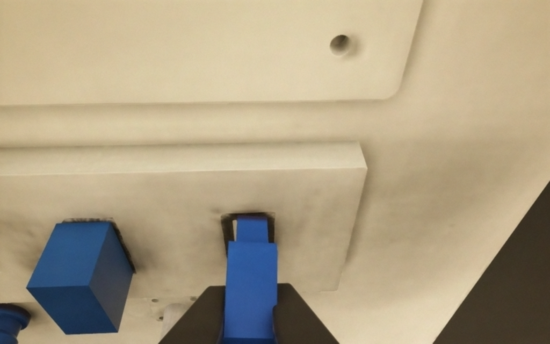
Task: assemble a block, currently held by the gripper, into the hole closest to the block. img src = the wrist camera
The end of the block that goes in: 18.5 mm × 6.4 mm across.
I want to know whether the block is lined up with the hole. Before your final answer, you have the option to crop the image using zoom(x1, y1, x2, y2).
zoom(90, 84, 350, 344)
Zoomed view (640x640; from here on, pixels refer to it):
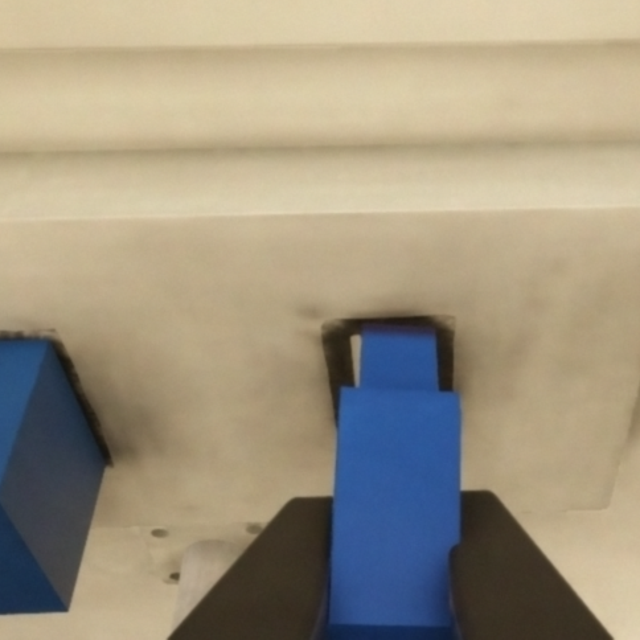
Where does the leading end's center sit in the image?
(390, 403)
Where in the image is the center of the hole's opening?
(392, 396)
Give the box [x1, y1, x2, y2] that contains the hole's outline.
[348, 332, 430, 451]
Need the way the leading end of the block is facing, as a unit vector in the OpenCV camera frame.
[-0.05, -0.52, 0.85]
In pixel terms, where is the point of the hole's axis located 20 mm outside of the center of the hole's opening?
(391, 592)
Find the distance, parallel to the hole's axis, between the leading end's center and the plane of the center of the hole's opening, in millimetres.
4.2 mm
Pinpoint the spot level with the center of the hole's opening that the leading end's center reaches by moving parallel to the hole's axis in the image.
(391, 367)
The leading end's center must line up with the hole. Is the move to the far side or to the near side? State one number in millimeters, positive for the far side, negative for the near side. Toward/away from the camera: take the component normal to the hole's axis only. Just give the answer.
4.7
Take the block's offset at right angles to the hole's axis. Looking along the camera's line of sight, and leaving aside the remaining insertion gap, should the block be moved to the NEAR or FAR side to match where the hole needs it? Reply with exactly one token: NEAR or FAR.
FAR
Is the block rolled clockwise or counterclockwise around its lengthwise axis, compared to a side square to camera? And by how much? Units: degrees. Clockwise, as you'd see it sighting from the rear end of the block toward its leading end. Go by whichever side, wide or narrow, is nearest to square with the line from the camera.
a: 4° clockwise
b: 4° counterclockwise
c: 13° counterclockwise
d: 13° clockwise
a
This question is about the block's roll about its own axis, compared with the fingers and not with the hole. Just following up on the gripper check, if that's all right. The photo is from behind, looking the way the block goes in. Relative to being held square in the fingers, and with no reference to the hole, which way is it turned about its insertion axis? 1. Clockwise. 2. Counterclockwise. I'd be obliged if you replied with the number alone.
1
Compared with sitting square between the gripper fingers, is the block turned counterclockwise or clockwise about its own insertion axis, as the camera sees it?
Clockwise
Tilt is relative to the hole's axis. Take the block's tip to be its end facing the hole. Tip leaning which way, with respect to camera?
Away from the camera.
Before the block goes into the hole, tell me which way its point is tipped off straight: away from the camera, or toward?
Away
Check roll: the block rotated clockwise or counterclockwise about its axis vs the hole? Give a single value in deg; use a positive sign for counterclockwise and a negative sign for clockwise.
-6
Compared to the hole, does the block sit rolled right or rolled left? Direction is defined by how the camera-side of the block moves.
Right
